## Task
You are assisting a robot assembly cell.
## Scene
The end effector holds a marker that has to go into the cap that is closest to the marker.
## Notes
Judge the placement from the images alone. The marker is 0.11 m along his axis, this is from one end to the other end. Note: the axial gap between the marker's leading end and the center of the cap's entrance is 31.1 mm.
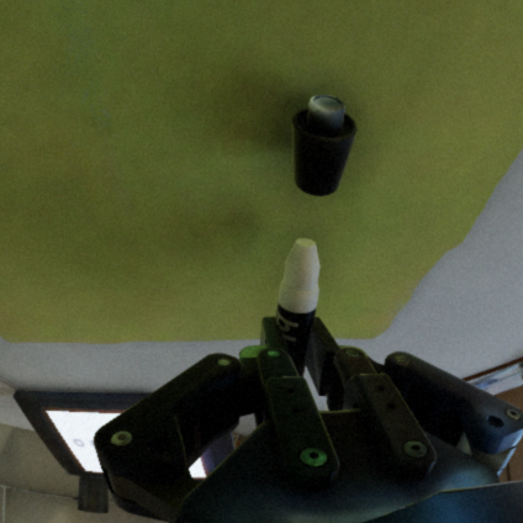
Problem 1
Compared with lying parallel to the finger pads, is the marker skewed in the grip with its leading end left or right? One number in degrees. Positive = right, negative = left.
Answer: -1
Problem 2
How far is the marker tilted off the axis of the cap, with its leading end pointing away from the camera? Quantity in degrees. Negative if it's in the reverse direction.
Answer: +28
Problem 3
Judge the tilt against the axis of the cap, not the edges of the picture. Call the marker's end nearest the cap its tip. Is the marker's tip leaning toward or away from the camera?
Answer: It's leaning away from the camera.
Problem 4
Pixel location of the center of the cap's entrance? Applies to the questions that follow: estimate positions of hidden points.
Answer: [316, 180]
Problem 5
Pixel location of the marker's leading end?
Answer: [305, 242]
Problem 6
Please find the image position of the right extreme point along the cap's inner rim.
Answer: [338, 184]
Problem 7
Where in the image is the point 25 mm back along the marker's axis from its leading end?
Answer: [298, 295]
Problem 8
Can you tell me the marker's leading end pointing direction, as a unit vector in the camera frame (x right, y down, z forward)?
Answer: [0.03, -0.81, -0.59]
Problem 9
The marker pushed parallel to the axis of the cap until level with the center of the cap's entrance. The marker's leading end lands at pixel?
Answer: [315, 184]
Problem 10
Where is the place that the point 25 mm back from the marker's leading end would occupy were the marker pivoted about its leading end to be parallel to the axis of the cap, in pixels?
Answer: [299, 276]
